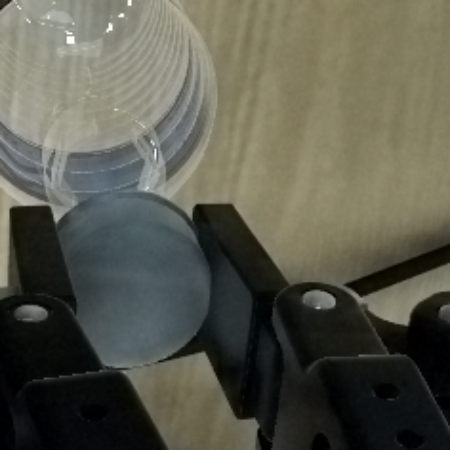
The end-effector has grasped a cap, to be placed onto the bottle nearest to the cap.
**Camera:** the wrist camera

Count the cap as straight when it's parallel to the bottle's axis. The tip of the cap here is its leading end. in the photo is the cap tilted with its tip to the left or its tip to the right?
left
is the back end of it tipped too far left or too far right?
right
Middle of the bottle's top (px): (105, 180)
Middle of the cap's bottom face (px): (121, 267)
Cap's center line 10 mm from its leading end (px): (131, 293)
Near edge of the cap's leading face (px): (107, 190)
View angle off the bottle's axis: 25°
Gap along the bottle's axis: 36.0 mm
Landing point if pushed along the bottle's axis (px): (106, 181)
